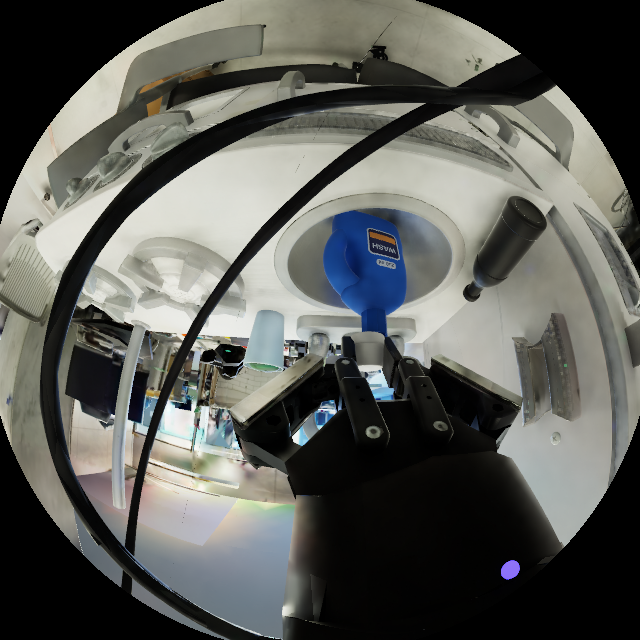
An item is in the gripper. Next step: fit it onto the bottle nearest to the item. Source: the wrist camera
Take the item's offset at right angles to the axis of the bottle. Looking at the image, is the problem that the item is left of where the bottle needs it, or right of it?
It's left of it.
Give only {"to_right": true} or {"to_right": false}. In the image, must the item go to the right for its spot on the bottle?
{"to_right": true}
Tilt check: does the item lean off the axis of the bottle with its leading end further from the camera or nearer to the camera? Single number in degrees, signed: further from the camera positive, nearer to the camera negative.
+2
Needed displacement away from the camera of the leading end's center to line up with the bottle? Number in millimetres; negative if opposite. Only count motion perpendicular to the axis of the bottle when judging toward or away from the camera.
+5.7
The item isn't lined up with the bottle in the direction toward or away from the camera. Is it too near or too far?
Too near
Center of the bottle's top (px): (374, 335)
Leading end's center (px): (367, 337)
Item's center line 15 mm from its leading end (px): (367, 357)
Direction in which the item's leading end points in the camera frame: [0.05, -0.90, 0.43]
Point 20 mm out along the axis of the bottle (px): (375, 361)
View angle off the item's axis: 69°
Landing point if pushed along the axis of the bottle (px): (367, 333)
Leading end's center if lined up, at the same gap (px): (375, 340)
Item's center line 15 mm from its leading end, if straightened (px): (367, 357)
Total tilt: 2°
